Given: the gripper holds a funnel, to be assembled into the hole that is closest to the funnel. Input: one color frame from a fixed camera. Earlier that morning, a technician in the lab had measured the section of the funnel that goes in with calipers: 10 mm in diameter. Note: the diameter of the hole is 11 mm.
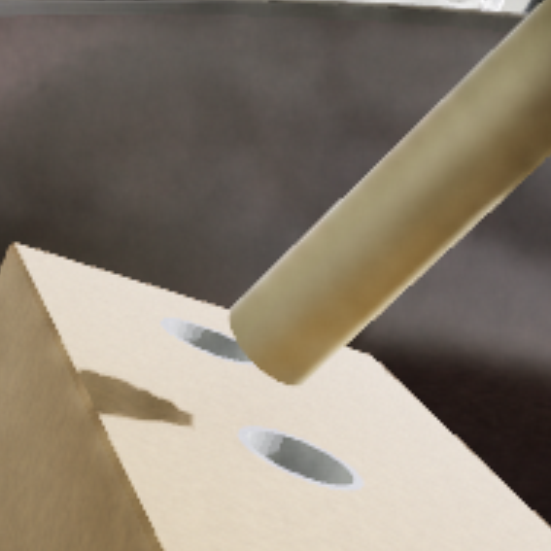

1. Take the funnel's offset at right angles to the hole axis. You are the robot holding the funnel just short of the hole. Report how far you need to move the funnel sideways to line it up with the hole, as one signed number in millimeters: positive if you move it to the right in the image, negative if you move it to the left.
+6.9 mm

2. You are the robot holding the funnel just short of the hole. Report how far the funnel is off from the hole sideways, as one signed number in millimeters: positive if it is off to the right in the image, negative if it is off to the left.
-6.9 mm

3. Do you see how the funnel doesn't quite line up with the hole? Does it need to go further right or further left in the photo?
It needs to go further right.

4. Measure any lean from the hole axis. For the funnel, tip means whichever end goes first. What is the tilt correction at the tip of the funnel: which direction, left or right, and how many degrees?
Right, 22°

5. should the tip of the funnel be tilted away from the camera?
no

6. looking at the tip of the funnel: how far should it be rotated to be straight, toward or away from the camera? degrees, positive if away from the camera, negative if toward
-16°
